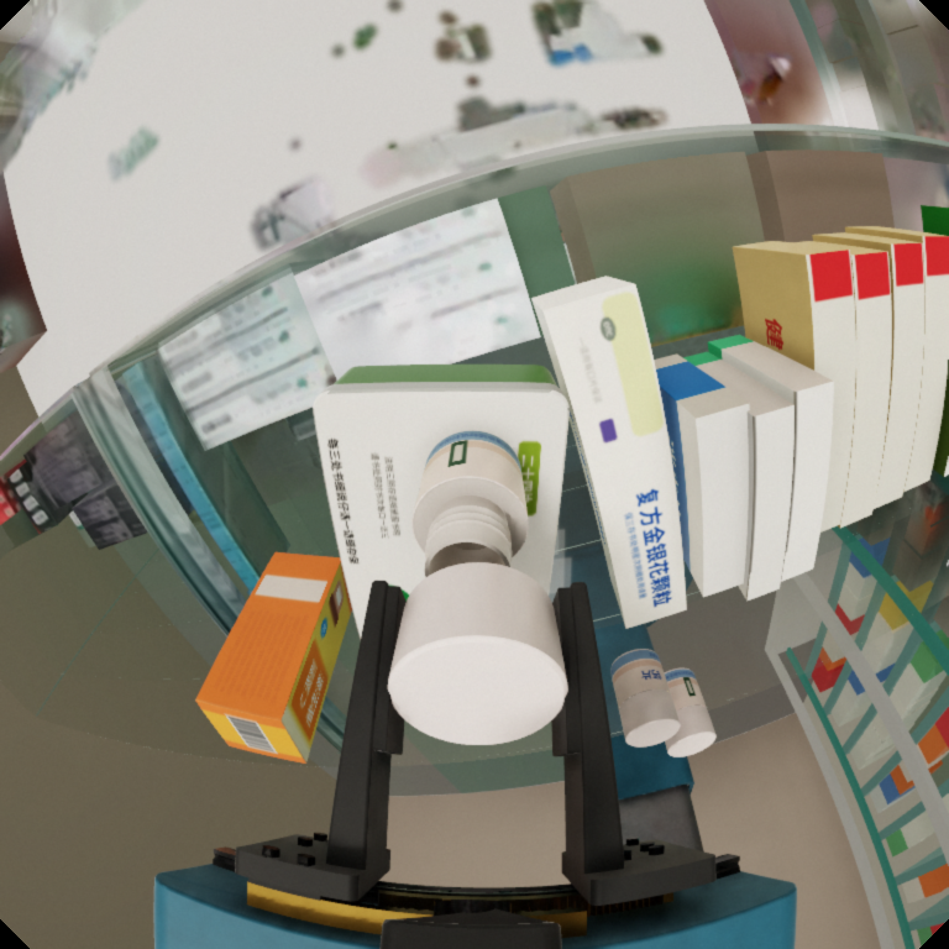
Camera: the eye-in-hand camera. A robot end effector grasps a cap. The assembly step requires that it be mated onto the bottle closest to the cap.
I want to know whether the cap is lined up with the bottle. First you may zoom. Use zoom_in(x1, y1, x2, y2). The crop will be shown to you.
zoom_in(360, 450, 620, 710)
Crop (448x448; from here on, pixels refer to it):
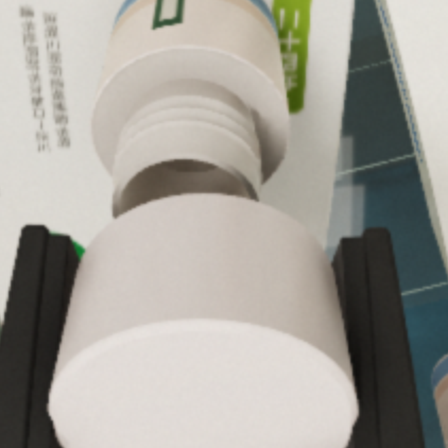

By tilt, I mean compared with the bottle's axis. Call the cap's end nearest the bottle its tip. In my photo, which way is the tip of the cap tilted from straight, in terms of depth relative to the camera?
Away from the camera

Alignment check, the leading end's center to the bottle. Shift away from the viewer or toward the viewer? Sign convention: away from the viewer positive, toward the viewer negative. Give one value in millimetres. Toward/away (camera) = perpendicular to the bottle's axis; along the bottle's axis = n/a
0.0

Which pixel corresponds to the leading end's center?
(205, 297)

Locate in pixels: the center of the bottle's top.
(185, 211)

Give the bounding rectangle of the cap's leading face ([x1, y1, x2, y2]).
[76, 192, 334, 381]

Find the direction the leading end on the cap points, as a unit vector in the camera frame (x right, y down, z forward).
[0.02, -0.40, 0.92]

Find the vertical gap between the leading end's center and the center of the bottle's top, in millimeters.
20.2

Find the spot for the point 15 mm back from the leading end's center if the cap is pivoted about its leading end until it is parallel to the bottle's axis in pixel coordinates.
(203, 373)

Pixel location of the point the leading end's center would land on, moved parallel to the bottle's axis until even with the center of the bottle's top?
(207, 212)
